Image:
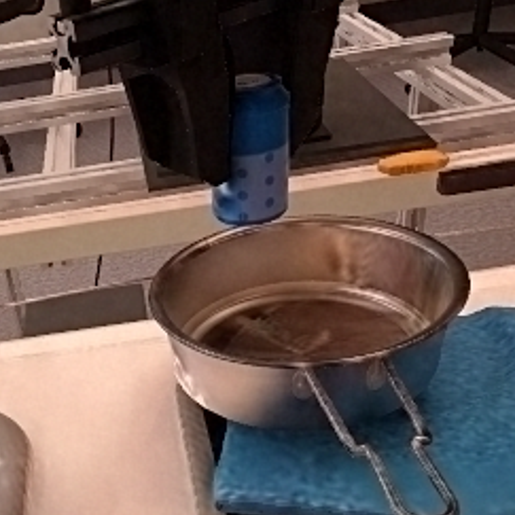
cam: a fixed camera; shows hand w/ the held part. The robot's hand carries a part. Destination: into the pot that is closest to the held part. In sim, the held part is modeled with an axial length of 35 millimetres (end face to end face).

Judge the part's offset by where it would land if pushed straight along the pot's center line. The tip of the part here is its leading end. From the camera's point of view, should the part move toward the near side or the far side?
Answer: Toward the far side.

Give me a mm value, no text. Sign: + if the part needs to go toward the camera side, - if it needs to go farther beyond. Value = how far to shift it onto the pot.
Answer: -8

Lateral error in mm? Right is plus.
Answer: -15 mm

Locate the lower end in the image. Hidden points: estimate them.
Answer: [250, 211]

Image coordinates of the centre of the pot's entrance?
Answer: [301, 278]

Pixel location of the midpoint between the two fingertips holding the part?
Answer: [234, 166]

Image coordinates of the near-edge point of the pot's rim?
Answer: [306, 358]

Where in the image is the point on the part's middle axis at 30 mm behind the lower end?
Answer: [247, 100]

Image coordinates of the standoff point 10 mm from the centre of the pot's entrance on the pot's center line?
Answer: [301, 248]
